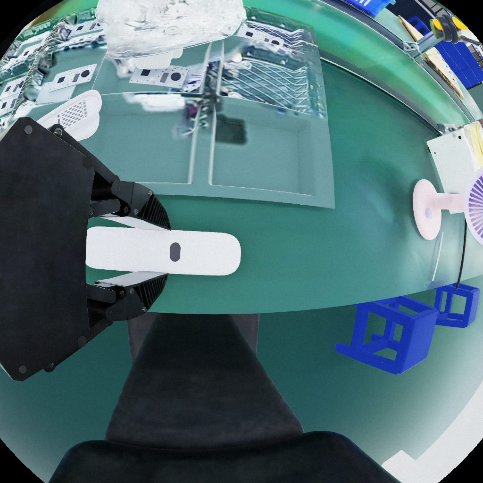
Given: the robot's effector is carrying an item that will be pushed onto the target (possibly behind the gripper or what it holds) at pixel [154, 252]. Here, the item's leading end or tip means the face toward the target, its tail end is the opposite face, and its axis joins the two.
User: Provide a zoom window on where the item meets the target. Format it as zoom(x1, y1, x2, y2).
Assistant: zoom(30, 120, 300, 390)
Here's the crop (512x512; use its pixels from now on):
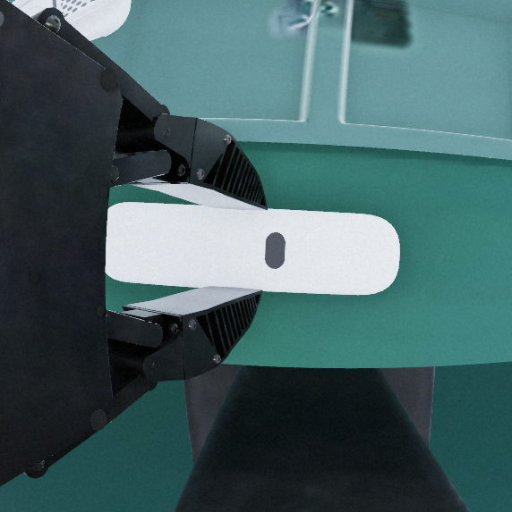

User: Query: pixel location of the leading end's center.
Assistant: [239, 248]

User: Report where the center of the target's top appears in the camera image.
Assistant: [235, 251]

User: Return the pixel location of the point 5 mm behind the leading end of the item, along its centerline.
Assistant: [237, 248]

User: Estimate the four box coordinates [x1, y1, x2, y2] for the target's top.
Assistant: [97, 208, 390, 294]

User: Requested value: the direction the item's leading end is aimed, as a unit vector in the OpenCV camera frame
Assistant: [-0.21, 0.03, 0.98]

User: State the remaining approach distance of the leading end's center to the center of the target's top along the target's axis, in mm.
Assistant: Can't tell exactly when looking along the axis: probably 0 to 18 mm. A look from the side would help.

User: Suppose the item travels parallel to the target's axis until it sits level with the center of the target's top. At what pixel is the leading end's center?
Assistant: [239, 248]

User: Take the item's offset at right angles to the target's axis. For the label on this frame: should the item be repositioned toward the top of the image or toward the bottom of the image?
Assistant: Bottom

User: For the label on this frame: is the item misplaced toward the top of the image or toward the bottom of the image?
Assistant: Top

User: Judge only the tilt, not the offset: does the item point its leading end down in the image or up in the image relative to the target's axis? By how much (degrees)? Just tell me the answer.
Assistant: down, 1.3°

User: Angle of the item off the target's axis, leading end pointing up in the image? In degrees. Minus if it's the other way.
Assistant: -1.3

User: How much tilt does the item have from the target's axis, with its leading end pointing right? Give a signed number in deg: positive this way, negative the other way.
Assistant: 1.1

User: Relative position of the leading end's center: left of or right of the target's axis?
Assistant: right

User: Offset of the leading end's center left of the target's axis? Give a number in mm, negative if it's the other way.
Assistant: -2.2
